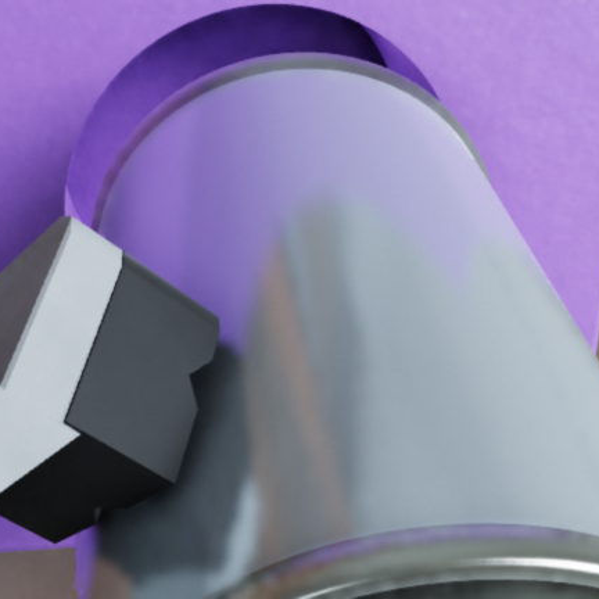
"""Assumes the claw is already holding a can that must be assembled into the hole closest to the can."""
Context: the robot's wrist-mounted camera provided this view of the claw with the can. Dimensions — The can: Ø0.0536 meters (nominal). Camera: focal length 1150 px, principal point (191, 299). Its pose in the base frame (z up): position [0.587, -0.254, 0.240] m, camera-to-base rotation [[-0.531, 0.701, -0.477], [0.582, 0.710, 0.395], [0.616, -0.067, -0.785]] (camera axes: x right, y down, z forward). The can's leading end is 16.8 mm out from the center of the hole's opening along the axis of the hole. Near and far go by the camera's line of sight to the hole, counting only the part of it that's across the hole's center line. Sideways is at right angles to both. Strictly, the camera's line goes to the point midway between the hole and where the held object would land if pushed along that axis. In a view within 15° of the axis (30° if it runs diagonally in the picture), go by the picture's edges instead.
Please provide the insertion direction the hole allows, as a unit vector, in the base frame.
[-0.65, 0.00, -0.76]
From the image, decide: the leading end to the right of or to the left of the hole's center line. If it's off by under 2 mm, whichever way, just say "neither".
neither
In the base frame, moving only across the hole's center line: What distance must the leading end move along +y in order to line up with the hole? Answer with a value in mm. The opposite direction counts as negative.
0.2
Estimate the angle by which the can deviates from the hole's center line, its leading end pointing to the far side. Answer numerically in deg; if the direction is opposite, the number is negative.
-3.6
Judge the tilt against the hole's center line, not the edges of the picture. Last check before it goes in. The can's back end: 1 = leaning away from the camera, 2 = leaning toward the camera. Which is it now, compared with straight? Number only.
1
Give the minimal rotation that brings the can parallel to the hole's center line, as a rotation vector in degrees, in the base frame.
[2, -8, -2]
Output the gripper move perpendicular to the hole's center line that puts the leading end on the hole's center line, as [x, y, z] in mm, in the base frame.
[0.6, 0.2, -0.5]
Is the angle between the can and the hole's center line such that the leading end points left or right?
right
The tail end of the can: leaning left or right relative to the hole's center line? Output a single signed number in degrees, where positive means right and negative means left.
-7.2
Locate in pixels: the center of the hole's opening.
(265, 206)
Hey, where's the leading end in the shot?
(291, 244)
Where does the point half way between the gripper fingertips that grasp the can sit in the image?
(394, 466)
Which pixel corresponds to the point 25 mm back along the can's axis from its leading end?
(316, 345)
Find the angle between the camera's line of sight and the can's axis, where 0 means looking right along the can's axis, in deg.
28.8
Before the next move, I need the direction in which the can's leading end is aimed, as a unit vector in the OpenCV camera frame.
[-0.04, -0.51, 0.86]
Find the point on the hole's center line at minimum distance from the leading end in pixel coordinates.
(287, 248)
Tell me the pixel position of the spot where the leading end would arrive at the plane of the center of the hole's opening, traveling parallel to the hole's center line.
(268, 202)
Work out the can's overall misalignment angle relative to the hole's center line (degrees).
8.0
